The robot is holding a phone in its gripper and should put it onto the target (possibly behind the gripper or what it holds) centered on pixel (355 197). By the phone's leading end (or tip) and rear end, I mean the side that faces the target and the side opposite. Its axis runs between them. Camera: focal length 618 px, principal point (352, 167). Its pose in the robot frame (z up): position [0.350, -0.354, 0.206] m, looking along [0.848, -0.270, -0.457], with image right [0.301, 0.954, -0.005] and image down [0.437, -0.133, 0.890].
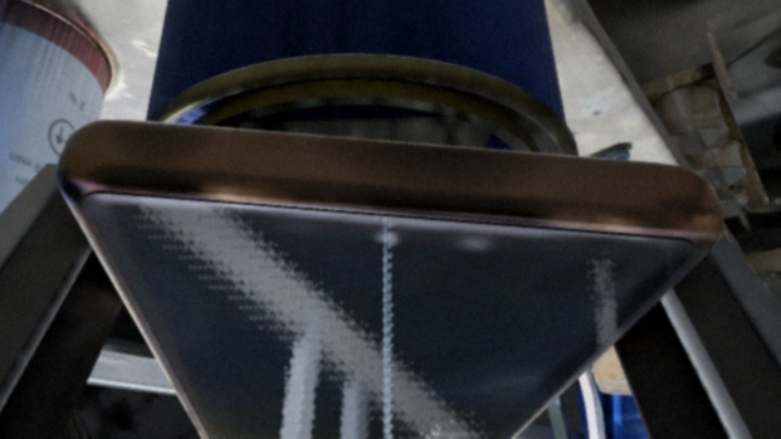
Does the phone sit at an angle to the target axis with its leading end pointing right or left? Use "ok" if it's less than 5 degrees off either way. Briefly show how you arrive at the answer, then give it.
Leading end at (356, 368)
10 mm back along its center line: (353, 414)
If it were straight, that would be at (356, 415)
The difference has a component of 2.7 px left
At about 4.64 px/mm, that's 2.7 / 4.64 = 0.6 mm
Its rear end leans asin(0.6 / 10) = 3° that way, so its leading end points right
Answer: ok

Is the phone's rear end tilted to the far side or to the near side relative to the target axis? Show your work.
If it were straight, the phone would be seen about 81° from end-on
It's seen about 71° from end-on
Its rear end leans 81 - 71 = 10° to the near side, so its leading end points to the far side
Answer: near side

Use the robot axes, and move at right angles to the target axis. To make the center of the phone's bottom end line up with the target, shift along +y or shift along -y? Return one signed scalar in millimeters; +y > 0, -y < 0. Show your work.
Move right ≈ -0.4 mm, along [0.30, 0.96, 0.00]
Move to the far side ≈ 1.6 mm, along [0.96, -0.30, 0.00]
y: -0.4 × 0.96 + 1.6 × -0.3 = -0.9 mm
Answer: -0.9

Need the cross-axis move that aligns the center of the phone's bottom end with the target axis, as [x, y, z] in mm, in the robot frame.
[1.4, -0.9, 0.0]

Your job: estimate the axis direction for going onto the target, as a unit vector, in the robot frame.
[0.00, 0.00, -1.00]

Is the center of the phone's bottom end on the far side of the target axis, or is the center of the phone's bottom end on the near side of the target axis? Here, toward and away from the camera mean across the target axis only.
near side

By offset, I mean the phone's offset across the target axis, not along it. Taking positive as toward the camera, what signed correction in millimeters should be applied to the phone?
-1.6 mm

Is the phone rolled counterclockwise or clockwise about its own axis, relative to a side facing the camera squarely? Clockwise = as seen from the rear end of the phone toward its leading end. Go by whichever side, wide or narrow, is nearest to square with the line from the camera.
clockwise

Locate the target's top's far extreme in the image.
(355, 265)

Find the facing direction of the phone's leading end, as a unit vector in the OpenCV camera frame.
[0.06, -0.80, 0.60]

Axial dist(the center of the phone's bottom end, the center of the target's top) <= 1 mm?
no

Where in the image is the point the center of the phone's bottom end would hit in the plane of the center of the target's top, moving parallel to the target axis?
(356, 194)

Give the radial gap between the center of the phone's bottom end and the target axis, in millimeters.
1.7
